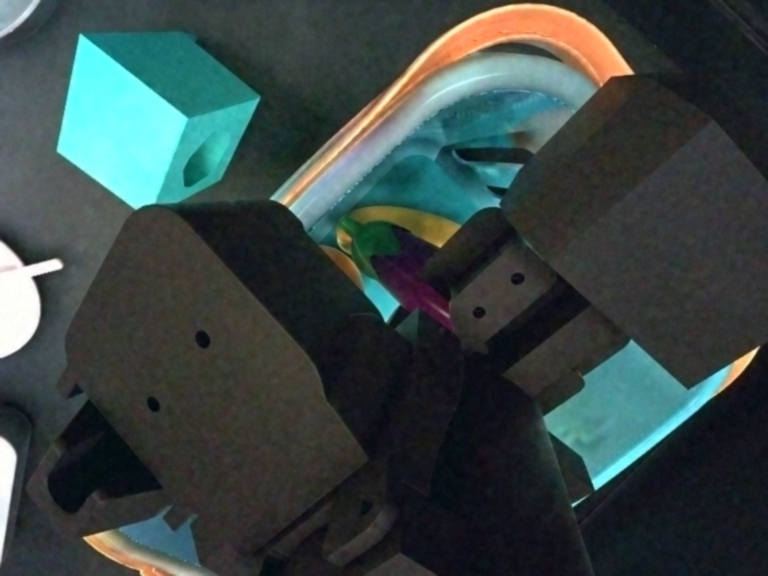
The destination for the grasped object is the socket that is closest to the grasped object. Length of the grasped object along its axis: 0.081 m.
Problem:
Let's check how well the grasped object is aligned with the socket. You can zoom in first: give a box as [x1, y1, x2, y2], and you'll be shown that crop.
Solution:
[130, 10, 460, 340]
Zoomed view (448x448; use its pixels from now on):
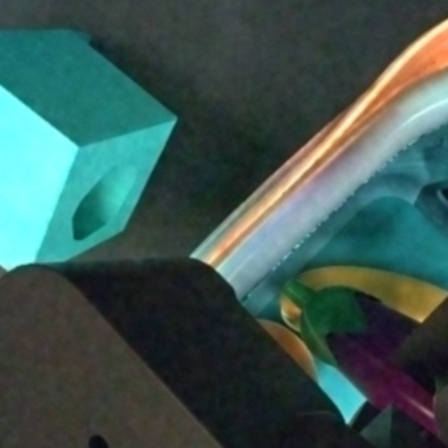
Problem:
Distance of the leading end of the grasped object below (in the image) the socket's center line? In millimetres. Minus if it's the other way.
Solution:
-14.9
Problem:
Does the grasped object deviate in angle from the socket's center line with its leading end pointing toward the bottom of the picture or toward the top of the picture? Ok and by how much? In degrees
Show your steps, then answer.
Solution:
Leading end at (286, 285)
30 mm back along its center line: (361, 338)
If it were straight, that would be at (358, 342)
The difference has a component of 4.6 px toward the top of the picture
At about 3.01 px/mm, that's 4.6 / 3.01 = 1.5 mm
Its tail end leans asin(1.5 / 30) = 3° that way, so its leading end points toward the bottom of the picture
=> down, 3°
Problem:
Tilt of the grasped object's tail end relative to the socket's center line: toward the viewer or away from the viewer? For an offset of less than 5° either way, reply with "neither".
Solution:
neither
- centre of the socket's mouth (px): (104, 201)
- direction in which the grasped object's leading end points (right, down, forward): [-0.81, -0.57, -0.12]
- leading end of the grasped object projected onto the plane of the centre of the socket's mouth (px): (134, 164)
